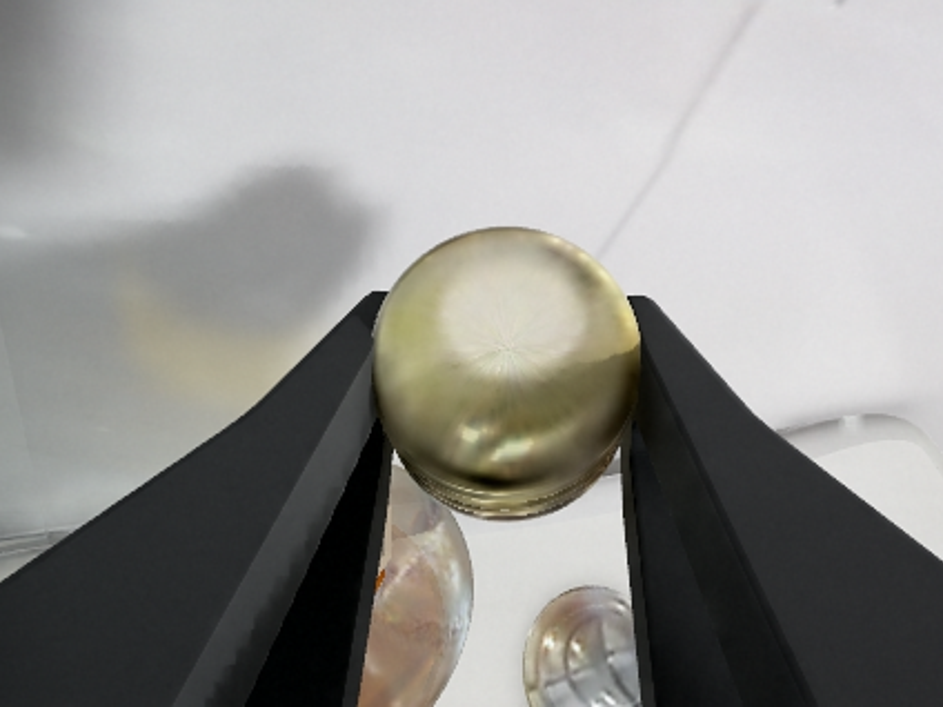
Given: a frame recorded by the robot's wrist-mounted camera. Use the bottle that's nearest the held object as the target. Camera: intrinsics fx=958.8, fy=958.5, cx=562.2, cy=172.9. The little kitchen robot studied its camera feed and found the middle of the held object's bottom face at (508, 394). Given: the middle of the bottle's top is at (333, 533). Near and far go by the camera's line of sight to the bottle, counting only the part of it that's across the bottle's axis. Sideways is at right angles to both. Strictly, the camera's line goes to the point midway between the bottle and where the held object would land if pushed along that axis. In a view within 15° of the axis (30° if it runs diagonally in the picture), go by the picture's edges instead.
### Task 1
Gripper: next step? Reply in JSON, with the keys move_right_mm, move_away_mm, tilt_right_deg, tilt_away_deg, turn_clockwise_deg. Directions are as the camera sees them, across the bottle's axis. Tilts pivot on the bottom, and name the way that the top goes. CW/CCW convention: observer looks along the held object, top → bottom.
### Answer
{"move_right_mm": -11.2, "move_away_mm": 3.1, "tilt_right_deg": 9, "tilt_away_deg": 17, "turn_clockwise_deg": 0}

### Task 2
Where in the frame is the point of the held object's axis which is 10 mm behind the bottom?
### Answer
(509, 373)

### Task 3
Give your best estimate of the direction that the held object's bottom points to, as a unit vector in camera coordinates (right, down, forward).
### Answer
[-0.07, 0.44, 0.89]

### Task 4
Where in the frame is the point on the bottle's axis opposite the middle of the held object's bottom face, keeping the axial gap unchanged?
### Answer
(439, 326)

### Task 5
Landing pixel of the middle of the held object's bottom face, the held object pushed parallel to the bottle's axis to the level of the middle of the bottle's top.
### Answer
(376, 581)
